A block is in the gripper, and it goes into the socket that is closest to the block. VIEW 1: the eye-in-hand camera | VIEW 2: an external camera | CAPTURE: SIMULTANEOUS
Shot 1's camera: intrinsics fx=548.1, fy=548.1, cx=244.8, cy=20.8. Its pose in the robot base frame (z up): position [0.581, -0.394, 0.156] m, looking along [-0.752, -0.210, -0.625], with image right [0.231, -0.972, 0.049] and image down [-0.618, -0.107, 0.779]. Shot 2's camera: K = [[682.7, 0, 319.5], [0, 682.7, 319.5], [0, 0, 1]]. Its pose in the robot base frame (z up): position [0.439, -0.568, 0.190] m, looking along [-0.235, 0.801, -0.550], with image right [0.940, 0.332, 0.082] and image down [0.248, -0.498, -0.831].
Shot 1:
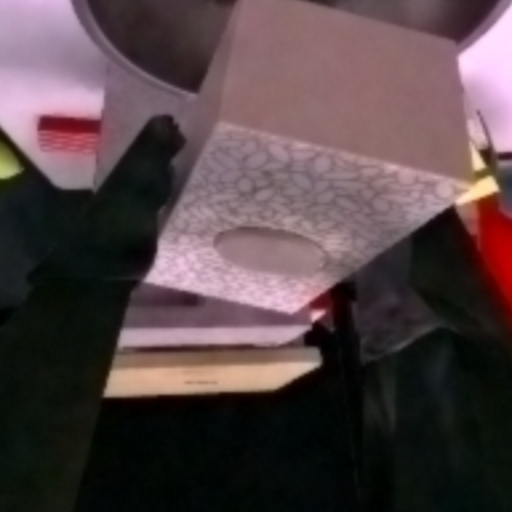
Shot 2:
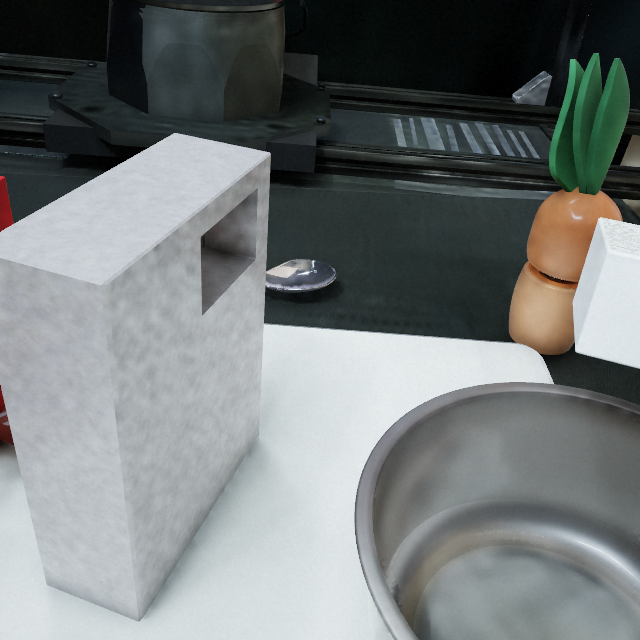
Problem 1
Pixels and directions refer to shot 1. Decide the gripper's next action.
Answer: Twist the block 11 degrees counterclockwise, as seen from its rear end. Shift the block 6.4 mm left and 17.3 mm up in the image. Then push it straight in.

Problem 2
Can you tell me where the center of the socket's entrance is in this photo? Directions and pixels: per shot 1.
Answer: [158, 270]

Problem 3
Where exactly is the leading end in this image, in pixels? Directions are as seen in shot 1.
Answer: [224, 243]

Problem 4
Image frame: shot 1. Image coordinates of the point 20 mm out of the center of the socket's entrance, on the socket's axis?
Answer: [165, 254]

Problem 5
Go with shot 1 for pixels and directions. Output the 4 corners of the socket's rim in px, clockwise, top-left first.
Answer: [112, 237], [205, 238], [205, 305], [106, 306]

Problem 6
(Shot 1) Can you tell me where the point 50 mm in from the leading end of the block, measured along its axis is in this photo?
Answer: [290, 144]

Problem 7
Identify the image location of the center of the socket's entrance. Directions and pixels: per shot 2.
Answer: [231, 249]

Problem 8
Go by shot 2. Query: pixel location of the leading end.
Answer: [587, 280]

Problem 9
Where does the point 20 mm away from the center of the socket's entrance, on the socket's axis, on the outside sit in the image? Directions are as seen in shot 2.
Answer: [298, 266]

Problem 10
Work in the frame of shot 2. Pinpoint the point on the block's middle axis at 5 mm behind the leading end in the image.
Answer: [610, 285]

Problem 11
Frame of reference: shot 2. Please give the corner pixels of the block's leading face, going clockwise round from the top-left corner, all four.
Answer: [598, 216], [607, 250], [574, 353], [571, 303]

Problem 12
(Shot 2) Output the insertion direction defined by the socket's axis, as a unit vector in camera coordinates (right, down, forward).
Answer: [-0.94, -0.25, 0.23]

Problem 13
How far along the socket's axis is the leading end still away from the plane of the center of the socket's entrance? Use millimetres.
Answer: 90.3 mm

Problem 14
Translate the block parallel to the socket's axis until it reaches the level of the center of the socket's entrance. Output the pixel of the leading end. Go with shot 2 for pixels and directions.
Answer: [222, 196]

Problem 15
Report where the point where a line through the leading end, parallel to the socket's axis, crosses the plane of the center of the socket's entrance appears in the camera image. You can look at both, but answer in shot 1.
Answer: [171, 325]
